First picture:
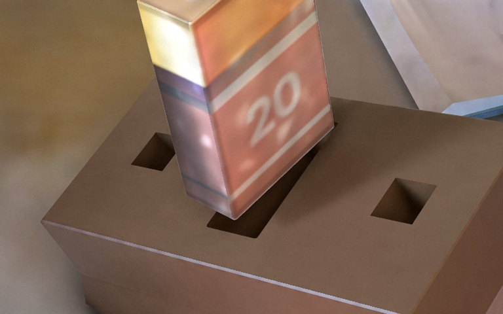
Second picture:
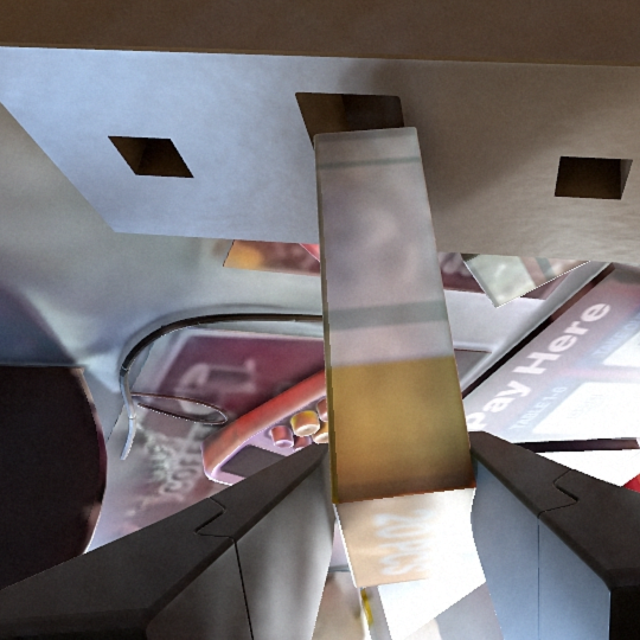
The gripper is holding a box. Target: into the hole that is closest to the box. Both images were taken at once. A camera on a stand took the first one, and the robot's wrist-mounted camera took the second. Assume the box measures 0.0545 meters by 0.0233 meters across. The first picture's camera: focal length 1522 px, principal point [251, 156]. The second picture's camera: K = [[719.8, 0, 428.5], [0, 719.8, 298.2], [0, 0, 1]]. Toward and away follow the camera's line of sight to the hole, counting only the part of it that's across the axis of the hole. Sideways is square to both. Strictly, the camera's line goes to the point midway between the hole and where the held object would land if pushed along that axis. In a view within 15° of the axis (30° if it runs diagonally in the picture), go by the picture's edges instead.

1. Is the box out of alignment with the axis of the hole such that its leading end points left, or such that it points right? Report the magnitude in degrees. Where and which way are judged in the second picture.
left, 11 degrees
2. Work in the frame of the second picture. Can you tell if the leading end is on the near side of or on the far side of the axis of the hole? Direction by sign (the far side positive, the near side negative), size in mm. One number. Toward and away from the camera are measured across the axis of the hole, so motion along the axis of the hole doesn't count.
2
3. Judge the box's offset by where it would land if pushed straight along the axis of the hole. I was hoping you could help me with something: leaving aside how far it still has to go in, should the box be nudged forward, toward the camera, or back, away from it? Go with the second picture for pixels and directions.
forward
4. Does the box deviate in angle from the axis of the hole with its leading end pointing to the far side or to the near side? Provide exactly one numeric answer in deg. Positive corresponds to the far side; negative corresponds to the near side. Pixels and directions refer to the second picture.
12
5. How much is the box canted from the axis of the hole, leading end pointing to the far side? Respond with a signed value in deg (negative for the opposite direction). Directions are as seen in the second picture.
12
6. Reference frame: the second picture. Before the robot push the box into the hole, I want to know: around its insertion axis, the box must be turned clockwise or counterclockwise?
Counterclockwise
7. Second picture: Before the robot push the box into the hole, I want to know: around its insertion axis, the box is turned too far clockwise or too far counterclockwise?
Too far clockwise
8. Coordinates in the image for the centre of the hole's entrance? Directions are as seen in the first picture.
[272, 174]
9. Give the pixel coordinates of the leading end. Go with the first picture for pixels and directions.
[261, 160]
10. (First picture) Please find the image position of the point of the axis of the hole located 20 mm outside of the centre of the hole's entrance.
[248, 135]
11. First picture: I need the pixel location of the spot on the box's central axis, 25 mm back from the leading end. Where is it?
[250, 107]
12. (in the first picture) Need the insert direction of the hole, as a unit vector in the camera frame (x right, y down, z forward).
[0.42, 0.67, 0.61]
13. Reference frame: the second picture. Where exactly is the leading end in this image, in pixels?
[371, 211]
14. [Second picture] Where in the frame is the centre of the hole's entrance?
[364, 167]
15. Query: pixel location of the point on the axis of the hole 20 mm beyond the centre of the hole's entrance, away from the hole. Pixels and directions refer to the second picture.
[352, 234]
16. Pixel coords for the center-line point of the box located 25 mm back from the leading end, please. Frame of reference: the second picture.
[379, 289]
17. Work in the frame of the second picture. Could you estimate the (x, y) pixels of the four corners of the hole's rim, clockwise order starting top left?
[293, 91], [399, 95], [419, 226], [338, 222]
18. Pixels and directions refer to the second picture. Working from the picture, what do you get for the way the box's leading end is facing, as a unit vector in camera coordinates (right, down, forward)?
[-0.12, -0.81, 0.57]
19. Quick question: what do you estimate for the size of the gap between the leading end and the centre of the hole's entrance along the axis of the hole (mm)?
11 mm
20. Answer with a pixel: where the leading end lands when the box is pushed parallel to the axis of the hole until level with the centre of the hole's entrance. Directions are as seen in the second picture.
[377, 175]
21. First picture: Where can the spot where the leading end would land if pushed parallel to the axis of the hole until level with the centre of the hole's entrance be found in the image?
[274, 181]
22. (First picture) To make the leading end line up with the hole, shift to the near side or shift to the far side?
far side
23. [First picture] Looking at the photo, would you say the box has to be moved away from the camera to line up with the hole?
Yes
